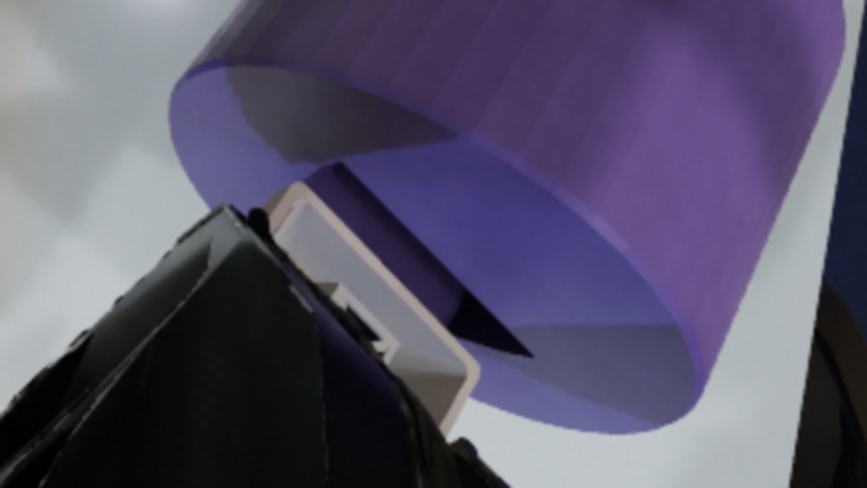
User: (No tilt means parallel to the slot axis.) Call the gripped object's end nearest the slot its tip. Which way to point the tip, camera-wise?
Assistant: Toward the camera.

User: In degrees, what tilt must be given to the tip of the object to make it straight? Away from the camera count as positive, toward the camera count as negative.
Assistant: -3°

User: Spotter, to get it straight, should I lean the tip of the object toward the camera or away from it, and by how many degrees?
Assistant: Toward the camera, 3°

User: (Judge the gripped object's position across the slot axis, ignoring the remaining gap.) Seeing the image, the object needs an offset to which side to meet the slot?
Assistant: The right

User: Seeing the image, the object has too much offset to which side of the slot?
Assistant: The left

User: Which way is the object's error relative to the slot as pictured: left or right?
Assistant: Left

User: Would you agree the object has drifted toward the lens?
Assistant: No

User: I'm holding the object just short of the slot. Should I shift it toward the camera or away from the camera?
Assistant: I should shift it toward the camera.
